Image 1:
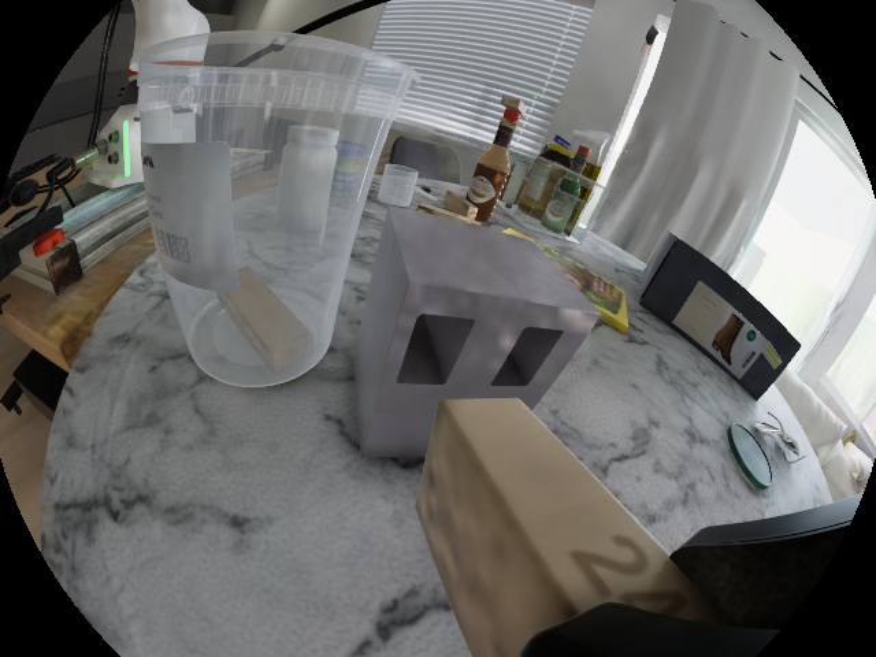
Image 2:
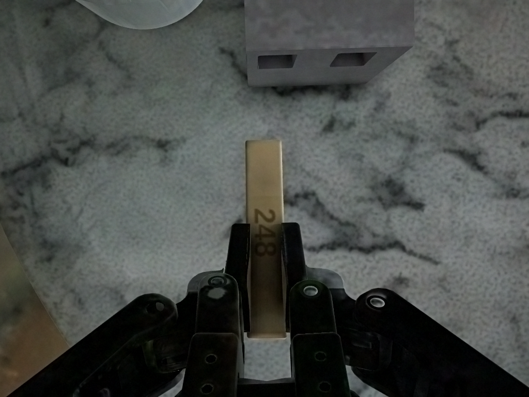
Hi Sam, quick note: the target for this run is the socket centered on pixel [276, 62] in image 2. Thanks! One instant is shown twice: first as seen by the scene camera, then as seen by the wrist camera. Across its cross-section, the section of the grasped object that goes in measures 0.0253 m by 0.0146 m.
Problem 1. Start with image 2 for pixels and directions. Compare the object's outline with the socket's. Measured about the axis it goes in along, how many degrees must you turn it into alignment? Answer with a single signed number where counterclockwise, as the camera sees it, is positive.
-1.7 degrees
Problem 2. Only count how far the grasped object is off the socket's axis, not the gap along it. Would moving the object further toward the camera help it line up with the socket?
No
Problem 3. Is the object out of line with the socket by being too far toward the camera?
Yes
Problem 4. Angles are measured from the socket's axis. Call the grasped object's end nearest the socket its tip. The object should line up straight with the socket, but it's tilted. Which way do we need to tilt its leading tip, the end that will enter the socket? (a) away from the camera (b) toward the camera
b
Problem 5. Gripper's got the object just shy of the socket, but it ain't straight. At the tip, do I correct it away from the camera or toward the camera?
Toward
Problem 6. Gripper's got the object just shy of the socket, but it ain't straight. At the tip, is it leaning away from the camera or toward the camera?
Away
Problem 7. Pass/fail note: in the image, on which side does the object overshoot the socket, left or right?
Left
